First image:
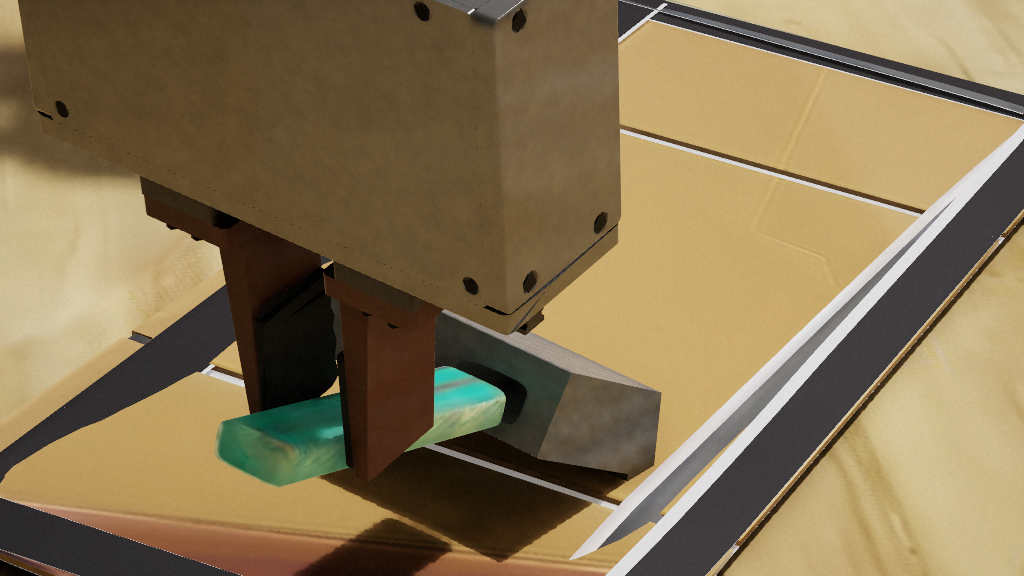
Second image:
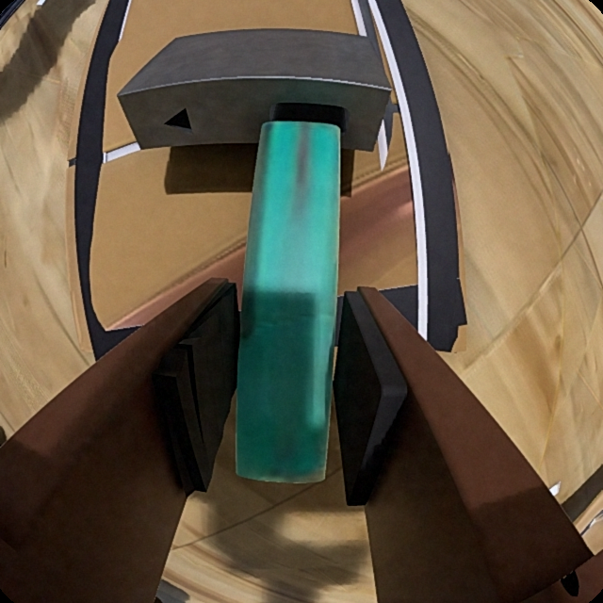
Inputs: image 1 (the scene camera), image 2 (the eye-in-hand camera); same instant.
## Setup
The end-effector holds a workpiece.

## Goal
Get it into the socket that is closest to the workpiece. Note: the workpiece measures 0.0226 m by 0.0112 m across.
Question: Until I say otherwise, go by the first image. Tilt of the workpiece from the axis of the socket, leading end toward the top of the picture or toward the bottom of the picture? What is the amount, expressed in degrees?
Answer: 15° up
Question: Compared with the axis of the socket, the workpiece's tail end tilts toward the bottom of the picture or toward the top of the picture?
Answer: down
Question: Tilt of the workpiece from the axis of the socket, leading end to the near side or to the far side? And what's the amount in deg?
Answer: 3° to the near side
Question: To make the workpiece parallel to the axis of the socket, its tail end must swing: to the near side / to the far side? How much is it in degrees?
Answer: 3° to the near side
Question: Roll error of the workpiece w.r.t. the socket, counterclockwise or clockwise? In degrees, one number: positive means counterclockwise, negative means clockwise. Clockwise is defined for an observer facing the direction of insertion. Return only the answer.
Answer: 0
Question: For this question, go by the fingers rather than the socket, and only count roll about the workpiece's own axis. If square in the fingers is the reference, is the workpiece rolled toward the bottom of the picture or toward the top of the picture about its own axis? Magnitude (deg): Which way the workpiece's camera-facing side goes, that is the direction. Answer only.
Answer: 1° down
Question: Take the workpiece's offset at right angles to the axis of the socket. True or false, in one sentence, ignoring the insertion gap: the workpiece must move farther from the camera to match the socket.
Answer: False, it must not move farther from the camera.
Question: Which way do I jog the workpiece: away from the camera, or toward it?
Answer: toward
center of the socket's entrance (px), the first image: x=487, y=391
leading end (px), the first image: x=473, y=395
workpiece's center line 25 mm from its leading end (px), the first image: x=419, y=409
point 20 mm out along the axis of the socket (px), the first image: x=450, y=384
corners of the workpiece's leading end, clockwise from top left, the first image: x=446, y=361, x=510, y=391, x=500, y=428, x=436, y=398
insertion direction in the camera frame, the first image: [0.48, 0.13, 0.87]
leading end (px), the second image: x=301, y=129
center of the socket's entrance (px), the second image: x=309, y=119
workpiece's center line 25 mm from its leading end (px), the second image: x=295, y=202
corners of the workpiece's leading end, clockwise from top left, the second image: x=263, y=116, x=339, y=121, x=335, y=142, x=266, y=138
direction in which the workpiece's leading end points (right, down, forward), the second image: [0.06, -0.99, 0.09]
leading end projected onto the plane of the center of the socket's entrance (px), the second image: x=301, y=125
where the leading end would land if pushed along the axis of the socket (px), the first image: x=477, y=395
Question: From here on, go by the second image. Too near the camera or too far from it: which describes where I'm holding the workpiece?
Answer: Too far from it.
